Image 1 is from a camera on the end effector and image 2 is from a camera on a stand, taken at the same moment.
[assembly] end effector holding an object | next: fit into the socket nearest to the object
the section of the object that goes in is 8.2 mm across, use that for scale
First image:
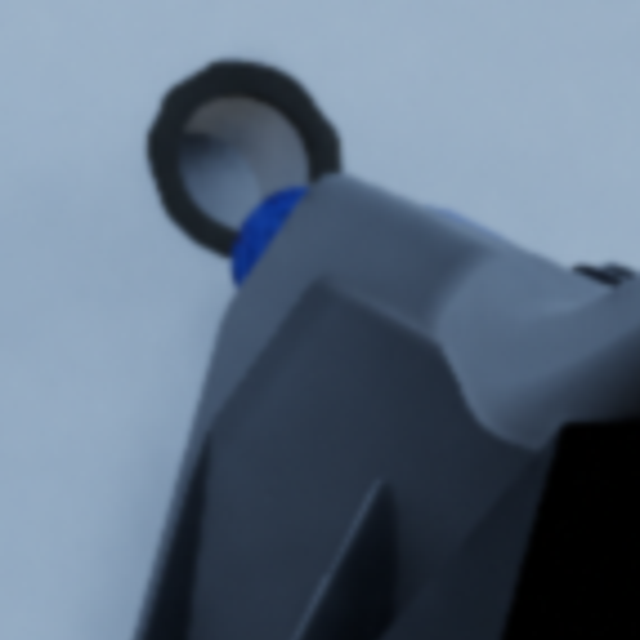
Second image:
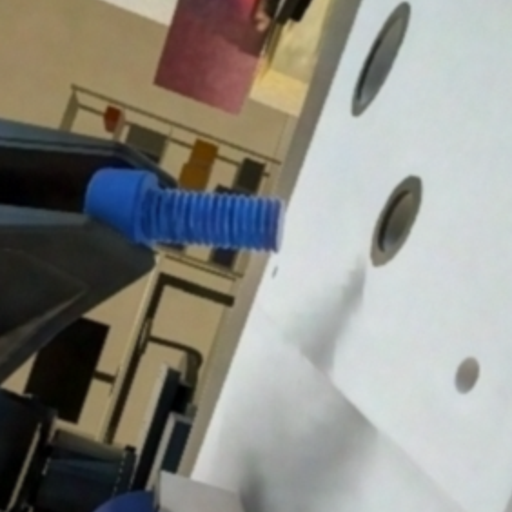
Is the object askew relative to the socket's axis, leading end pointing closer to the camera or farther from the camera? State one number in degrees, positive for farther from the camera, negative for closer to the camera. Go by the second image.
-18

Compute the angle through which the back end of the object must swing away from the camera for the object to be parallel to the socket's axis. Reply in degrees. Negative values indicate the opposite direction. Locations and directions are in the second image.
-18

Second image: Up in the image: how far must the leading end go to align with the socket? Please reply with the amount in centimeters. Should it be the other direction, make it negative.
+0.6

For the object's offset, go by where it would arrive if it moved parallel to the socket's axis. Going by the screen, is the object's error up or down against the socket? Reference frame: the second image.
The error is down on the screen.

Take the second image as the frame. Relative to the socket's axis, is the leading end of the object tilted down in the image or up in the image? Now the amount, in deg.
Up, 15°

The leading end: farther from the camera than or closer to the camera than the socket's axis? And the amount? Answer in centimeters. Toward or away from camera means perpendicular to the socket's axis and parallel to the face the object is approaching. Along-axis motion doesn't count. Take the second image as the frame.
Farther, 0.7 cm

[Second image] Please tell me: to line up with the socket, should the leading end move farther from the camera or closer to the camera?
Closer
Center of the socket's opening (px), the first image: (246, 161)
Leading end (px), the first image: (298, 256)
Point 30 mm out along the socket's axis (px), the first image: (433, 28)
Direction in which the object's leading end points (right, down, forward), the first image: [-0.22, -0.09, 0.97]
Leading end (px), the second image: (280, 226)
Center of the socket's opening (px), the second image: (394, 221)
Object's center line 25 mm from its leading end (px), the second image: (120, 211)
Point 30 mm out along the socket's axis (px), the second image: (184, 144)
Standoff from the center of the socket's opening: 1.3 cm
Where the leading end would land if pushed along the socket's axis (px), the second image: (362, 254)
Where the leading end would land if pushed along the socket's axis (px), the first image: (224, 300)
